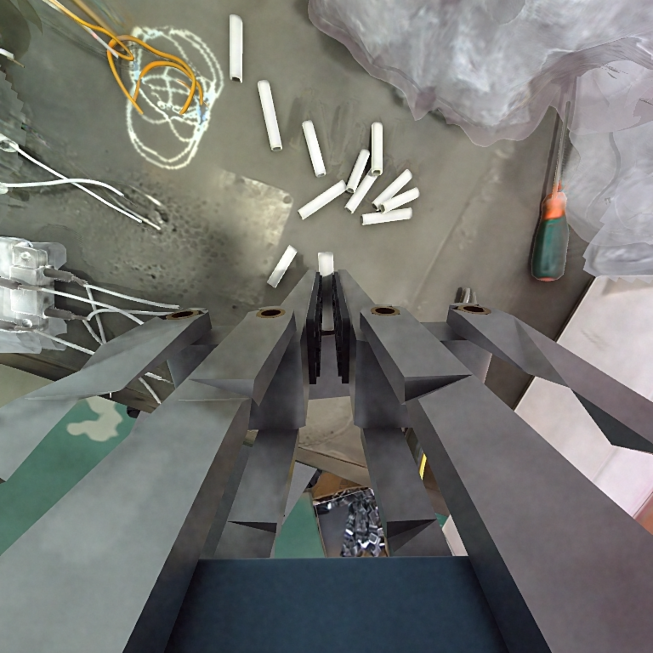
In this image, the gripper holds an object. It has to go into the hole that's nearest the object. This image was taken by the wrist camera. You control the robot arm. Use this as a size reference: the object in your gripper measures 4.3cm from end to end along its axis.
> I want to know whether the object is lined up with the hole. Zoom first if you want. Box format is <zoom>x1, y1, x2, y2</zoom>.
<zoom>290, 260, 390, 360</zoom>
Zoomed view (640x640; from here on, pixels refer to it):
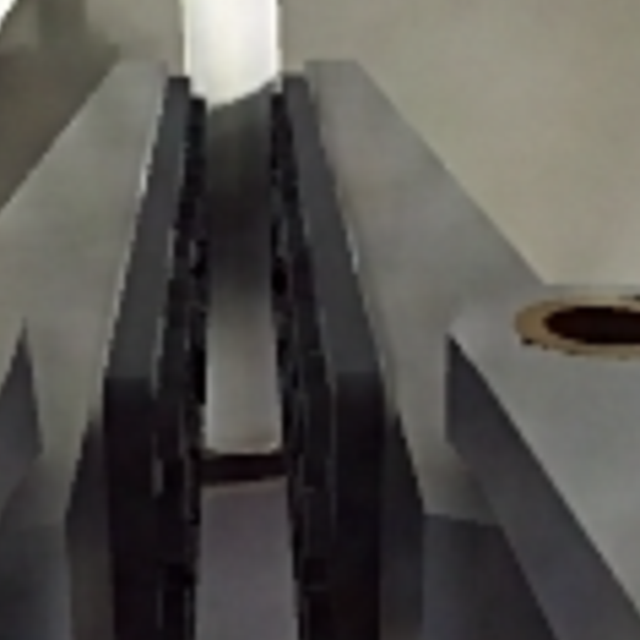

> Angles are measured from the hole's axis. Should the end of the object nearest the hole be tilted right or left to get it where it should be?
right

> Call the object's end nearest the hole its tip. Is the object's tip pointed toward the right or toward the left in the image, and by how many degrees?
Toward the left, 3.0°
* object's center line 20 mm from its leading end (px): (237, 223)
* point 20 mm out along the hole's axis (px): (222, 253)
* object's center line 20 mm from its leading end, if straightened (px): (224, 219)
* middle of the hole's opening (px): (241, 467)
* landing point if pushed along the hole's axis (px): (248, 478)

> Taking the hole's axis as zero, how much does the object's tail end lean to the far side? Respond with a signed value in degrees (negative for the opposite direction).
-8.4
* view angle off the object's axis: 69.3°
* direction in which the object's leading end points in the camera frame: [0.04, 0.94, 0.34]
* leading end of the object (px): (244, 441)
